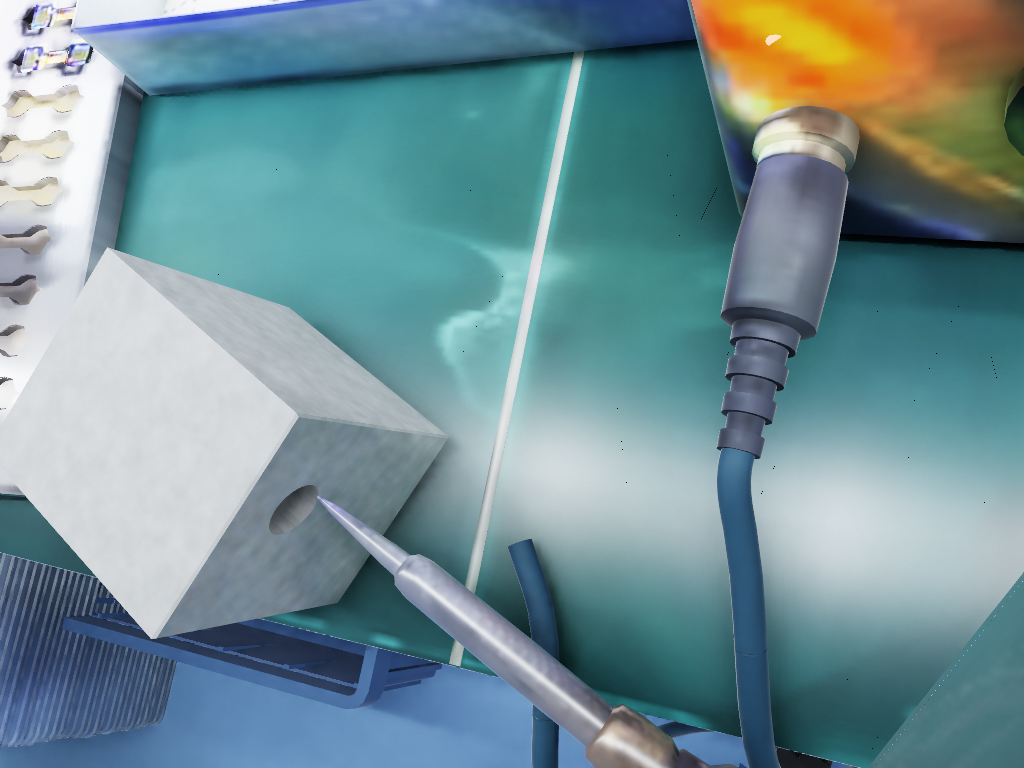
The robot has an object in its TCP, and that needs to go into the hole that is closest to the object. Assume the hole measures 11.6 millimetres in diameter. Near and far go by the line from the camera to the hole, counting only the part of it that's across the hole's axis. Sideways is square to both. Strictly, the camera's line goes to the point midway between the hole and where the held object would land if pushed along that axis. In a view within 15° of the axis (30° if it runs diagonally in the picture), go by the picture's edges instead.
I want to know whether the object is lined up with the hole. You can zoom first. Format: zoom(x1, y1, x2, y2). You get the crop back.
zoom(260, 400, 440, 580)
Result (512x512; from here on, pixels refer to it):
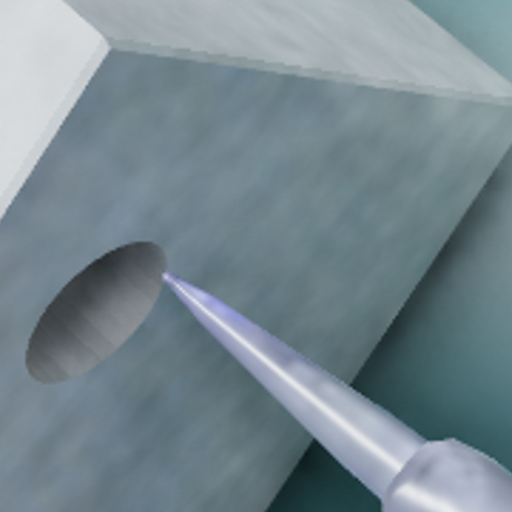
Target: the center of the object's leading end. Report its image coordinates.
(165, 274)
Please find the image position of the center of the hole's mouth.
(97, 312)
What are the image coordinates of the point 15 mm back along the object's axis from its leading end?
(337, 415)
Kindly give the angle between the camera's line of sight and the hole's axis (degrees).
62°
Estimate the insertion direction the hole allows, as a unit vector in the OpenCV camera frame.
[-0.74, -0.55, 0.38]
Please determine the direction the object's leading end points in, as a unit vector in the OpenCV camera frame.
[-0.79, -0.59, 0.19]
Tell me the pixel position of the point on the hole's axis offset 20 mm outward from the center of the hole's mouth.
(302, 505)
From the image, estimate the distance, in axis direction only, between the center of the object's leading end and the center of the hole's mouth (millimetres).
1.9 mm
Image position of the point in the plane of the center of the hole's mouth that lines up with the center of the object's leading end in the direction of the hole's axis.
(146, 257)
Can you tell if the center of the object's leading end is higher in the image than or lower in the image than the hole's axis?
higher
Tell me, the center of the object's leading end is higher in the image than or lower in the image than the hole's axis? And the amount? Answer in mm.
higher, 4.7 mm
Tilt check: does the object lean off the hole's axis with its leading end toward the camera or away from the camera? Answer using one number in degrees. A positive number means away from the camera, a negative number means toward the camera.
-11
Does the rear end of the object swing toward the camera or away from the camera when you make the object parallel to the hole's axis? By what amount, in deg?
toward, 11°
